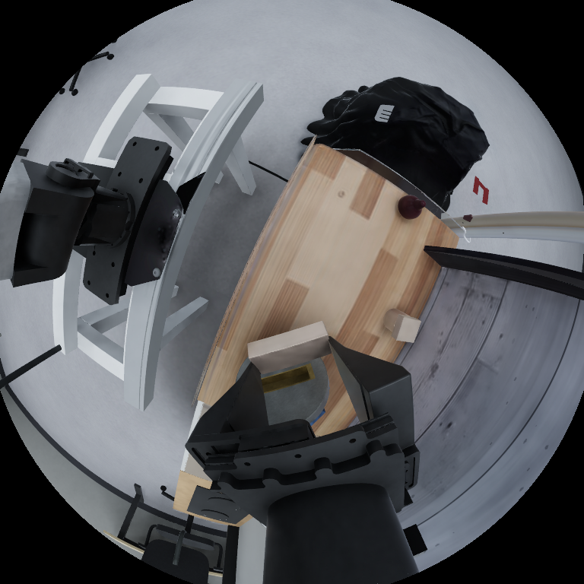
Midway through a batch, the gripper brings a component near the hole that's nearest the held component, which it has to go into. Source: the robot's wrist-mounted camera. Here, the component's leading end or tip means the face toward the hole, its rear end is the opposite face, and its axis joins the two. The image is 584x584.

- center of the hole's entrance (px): (278, 381)
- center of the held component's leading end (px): (294, 358)
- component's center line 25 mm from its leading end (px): (287, 342)
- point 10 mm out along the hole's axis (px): (275, 377)
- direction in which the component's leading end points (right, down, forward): [0.23, 0.71, 0.67]
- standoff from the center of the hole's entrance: 37.4 mm
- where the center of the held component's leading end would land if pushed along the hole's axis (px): (303, 373)
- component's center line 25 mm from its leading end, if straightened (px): (287, 343)

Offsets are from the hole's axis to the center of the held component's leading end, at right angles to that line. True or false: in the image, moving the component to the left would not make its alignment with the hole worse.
True

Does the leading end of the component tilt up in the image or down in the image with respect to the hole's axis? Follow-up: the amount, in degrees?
down, 3.4°

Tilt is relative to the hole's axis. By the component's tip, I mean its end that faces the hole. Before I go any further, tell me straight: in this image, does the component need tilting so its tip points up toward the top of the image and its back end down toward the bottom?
Yes

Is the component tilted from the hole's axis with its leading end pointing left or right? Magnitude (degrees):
right, 0.6°

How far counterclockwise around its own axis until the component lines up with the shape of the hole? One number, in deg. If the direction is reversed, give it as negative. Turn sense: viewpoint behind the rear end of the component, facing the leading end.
1.2

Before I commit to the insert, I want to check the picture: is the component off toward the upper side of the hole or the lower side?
It's off toward the upper side in the picture.

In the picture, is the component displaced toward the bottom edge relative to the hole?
No
